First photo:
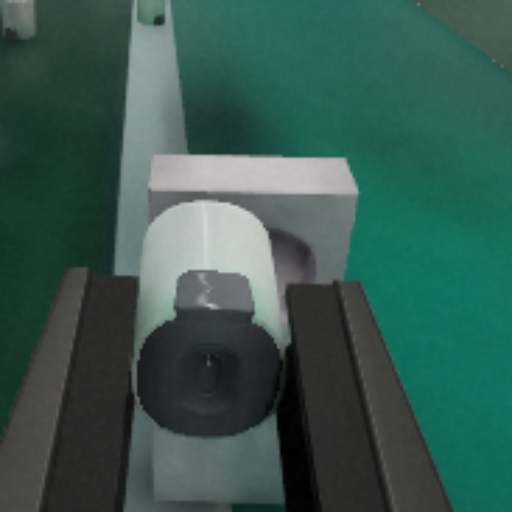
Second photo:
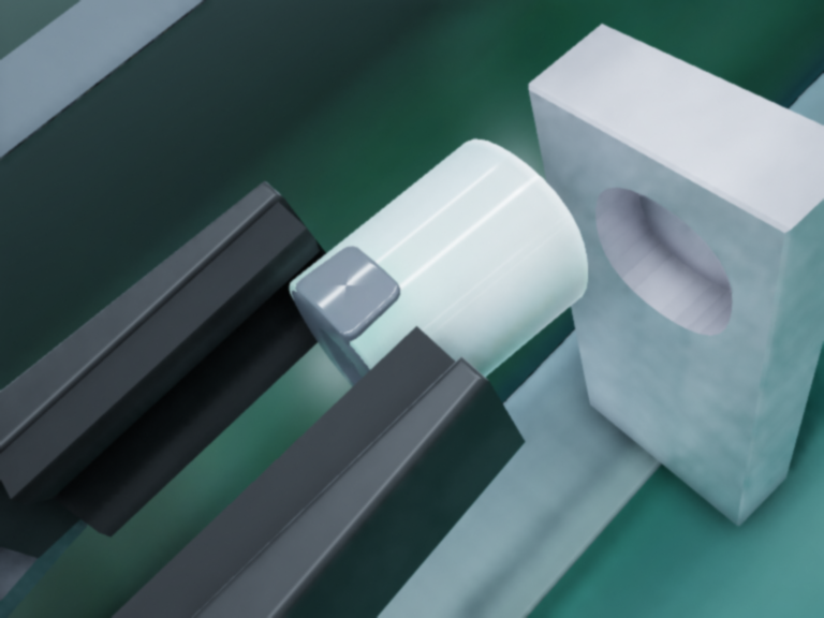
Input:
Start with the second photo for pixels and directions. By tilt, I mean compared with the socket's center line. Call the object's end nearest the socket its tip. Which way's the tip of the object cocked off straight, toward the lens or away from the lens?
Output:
Away
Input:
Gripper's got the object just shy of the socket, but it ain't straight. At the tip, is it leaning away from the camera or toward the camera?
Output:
Away
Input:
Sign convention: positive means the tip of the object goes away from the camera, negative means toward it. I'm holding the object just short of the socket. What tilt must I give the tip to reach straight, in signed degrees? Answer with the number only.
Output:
-2.2
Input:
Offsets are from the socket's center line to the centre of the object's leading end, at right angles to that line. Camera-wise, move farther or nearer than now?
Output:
Farther
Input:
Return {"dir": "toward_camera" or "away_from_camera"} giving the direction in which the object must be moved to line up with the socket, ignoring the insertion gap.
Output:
{"dir": "away_from_camera"}
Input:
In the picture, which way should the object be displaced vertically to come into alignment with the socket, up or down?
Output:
Down
